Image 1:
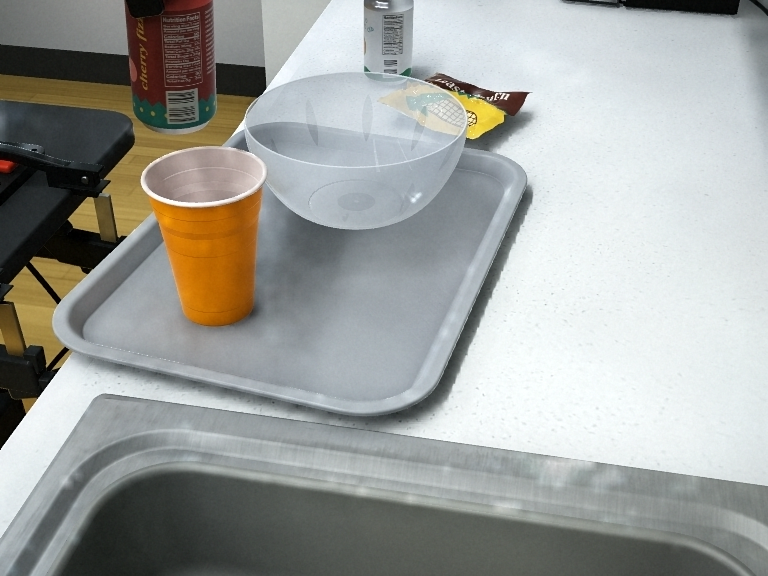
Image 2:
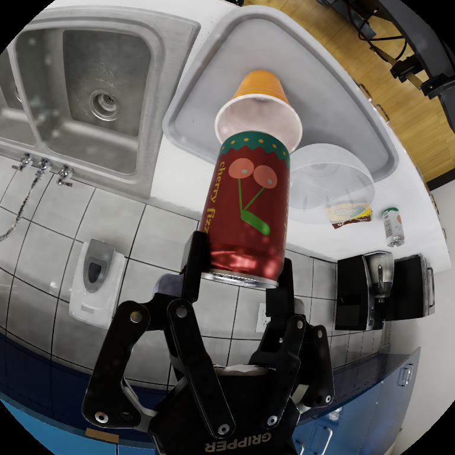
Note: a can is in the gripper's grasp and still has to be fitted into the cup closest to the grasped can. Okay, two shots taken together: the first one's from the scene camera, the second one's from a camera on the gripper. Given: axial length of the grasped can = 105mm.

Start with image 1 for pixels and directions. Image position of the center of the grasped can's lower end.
x=175, y=120
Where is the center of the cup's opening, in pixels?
x=204, y=173
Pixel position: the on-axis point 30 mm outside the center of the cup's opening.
x=200, y=136
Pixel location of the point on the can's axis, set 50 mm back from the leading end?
x=172, y=52
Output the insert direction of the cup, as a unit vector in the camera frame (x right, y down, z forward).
[-0.01, 0.83, 0.56]
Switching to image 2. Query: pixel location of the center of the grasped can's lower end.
x=255, y=150
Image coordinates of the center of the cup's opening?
x=258, y=132
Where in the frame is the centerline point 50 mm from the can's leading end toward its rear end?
x=247, y=202
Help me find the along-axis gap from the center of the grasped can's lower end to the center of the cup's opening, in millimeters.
45.0 mm
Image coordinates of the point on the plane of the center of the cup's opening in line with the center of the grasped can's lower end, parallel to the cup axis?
x=258, y=120
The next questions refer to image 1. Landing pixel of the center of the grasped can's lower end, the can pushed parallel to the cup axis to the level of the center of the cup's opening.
x=182, y=177
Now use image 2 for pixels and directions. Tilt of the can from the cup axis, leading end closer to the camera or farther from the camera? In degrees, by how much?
closer, 3 degrees
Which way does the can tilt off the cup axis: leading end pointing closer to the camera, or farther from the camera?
closer
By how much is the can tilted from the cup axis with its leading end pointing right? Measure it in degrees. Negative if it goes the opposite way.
2
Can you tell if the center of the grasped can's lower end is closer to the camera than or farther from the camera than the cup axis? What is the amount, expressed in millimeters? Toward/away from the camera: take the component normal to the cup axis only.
closer, 16.2 mm
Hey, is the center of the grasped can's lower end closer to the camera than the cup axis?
yes
